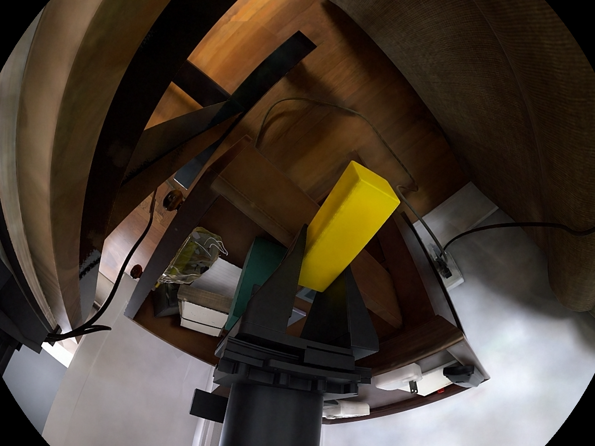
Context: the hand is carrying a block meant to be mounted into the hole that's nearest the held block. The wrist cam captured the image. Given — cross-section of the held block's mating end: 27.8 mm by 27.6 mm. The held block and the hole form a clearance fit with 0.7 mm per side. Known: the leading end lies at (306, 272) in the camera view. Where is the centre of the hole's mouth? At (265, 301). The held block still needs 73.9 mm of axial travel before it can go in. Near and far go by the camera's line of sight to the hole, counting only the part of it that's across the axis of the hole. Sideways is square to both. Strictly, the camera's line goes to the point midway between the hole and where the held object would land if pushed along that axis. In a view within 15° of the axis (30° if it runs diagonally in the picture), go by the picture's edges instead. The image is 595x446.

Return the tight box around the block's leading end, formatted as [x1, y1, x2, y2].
[287, 252, 323, 293]

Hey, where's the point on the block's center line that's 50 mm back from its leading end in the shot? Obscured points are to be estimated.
(345, 222)

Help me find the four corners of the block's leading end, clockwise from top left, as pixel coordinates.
(289, 252), (322, 265), (323, 293), (287, 281)

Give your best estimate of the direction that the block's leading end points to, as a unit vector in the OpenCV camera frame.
[-0.45, 0.71, 0.54]

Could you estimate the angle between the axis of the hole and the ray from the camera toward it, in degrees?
37.5 degrees

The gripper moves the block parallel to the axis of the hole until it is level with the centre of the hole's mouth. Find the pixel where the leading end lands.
(267, 318)

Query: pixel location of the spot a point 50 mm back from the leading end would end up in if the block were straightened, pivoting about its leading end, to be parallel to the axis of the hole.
(345, 222)

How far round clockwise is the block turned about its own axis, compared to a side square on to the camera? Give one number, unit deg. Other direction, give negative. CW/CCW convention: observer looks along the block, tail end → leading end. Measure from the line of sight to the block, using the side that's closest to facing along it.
-27.0

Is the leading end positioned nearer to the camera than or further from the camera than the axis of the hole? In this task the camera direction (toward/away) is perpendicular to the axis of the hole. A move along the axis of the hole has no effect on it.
nearer

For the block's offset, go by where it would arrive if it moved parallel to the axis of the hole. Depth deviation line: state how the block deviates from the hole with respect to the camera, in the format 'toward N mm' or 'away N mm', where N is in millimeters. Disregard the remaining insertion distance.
toward 14.7 mm

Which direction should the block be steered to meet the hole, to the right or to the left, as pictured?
It should be steered to the left.

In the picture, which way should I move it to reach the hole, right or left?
left
